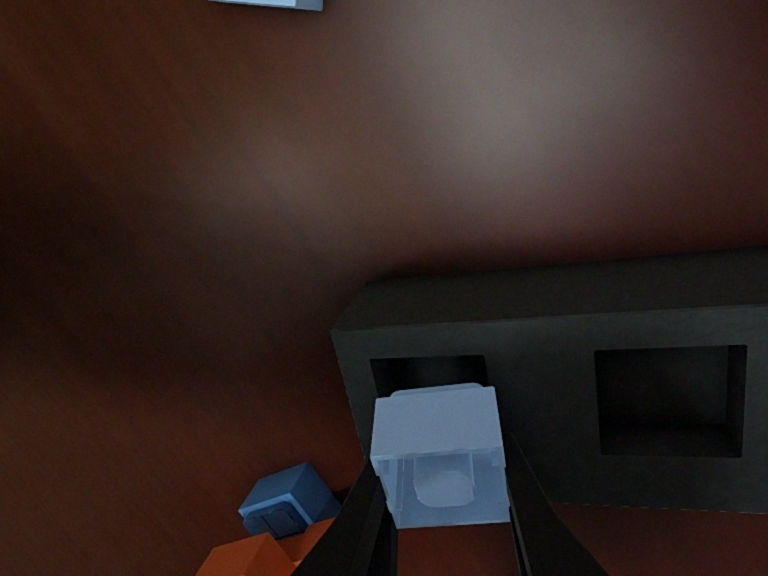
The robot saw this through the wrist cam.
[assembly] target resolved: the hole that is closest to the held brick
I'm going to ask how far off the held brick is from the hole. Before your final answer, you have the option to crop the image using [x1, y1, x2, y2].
[310, 266, 620, 576]
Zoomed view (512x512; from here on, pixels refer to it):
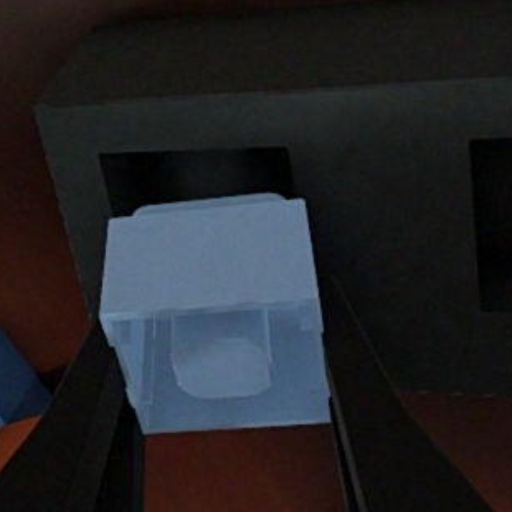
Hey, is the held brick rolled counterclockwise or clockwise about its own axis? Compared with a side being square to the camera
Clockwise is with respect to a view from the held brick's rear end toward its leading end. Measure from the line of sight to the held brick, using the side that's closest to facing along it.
Counterclockwise
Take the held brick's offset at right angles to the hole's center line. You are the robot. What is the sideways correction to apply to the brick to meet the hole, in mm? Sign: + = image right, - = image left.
-3.1 mm
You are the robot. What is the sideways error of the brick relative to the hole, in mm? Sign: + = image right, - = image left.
+3.1 mm
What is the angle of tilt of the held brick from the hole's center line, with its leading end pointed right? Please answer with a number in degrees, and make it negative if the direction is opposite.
-14
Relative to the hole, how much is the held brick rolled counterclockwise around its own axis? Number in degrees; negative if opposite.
-2
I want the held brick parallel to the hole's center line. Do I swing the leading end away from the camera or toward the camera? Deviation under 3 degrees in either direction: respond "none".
Away
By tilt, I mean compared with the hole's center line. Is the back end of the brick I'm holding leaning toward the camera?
No.
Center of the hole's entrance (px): (205, 231)
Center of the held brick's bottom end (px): (218, 249)
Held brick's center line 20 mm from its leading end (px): (221, 349)
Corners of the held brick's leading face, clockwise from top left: (128, 205), (286, 188), (301, 291), (158, 304)
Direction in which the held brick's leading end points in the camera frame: [0.06, -0.58, 0.81]
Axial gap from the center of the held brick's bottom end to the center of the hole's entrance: 4.6 mm
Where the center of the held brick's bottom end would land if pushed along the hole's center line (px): (222, 234)
